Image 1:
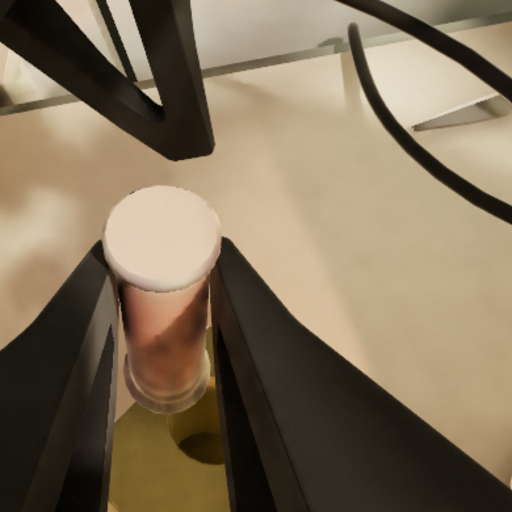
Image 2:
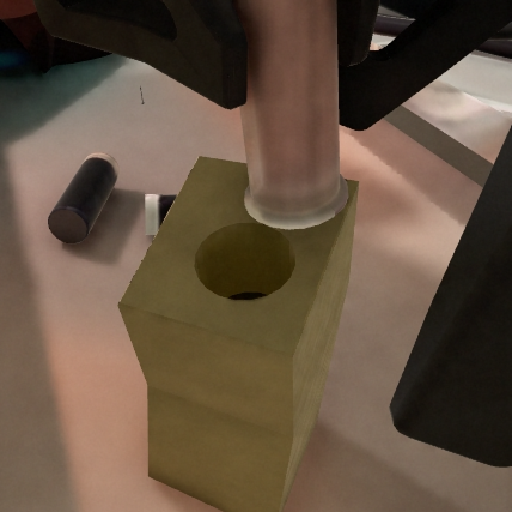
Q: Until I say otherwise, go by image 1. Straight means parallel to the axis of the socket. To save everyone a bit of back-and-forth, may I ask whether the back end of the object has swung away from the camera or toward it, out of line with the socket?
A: Toward
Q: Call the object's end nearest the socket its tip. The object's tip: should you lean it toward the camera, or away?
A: toward
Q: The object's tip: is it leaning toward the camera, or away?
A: away
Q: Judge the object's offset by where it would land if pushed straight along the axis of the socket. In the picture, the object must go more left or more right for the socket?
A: More right
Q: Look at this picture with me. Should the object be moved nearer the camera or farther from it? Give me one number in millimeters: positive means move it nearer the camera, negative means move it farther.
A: +1 mm
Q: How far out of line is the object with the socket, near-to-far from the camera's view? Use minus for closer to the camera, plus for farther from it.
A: +1 mm
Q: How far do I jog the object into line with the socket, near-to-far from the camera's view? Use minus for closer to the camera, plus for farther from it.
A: -1 mm
